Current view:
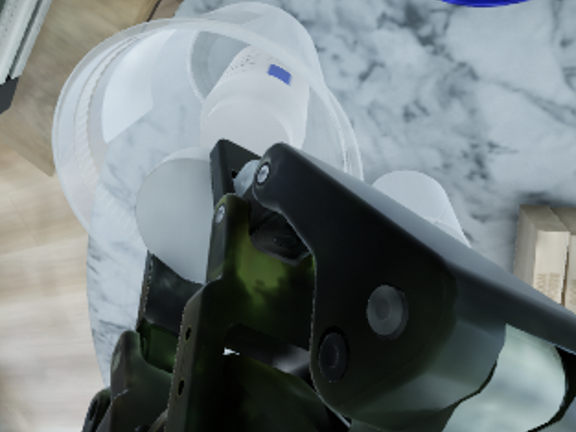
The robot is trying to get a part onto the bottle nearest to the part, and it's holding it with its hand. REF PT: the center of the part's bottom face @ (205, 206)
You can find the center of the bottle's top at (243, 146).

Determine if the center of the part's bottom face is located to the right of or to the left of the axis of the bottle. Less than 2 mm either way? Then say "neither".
left

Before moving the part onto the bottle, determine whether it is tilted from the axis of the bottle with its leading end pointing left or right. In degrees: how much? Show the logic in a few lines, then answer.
Leading end at (205, 206)
10 mm back along its center line: (196, 218)
If it were straight, that would be at (198, 223)
The difference has a component of 3.1 px left
At about 2.84 px/mm, that's 3.1 / 2.84 = 1.1 mm
Its back end leans asin(1.1 / 10) = 6° that way, so its leading end points right
So: 6 deg right

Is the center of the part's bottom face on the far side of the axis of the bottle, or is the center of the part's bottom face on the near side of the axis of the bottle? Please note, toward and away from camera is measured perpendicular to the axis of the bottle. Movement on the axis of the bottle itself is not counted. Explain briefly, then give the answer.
Leading end at (205, 206), bottle at (243, 146)
Gap along the axis ≈ 36.9 mm
Pushed straight on, it lands at (225, 158)
Its miss has a component of 18.2 px to the far side
Scale that way ≈ 1.91 px/mm
Offset = 18.2 / 1.91 = 9.5 mm
So: far side

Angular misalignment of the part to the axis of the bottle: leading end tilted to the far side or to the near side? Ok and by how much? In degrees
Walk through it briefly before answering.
Leading end at (205, 206)
10 mm back along its center line: (196, 218)
If it were straight, that would be at (198, 223)
The difference has a component of 3.0 px to the near side
At about 2.21 px/mm, that's 3.0 / 2.21 = 1.4 mm
Its back end leans asin(1.4 / 10) = 8° that way, so its leading end points to the far side
So: 8 deg to the far side
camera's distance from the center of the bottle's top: 19.1 cm
